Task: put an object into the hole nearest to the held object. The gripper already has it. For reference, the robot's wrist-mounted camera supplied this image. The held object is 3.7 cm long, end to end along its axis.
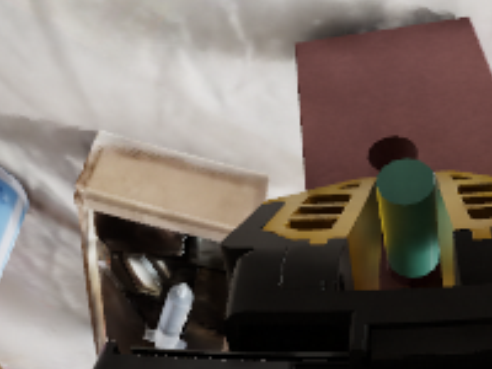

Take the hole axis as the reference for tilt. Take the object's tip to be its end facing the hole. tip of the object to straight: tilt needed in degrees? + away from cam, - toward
-4°
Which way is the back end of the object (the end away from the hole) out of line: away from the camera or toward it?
Toward it
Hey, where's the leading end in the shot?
(413, 256)
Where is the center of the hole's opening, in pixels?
(415, 263)
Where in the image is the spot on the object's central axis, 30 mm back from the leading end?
(407, 196)
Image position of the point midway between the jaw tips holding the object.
(408, 196)
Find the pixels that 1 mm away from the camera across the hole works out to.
2.7
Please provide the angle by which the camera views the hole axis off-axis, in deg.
35 degrees
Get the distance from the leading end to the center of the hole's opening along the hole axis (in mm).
4.2 mm
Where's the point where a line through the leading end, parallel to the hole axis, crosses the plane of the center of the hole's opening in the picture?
(414, 264)
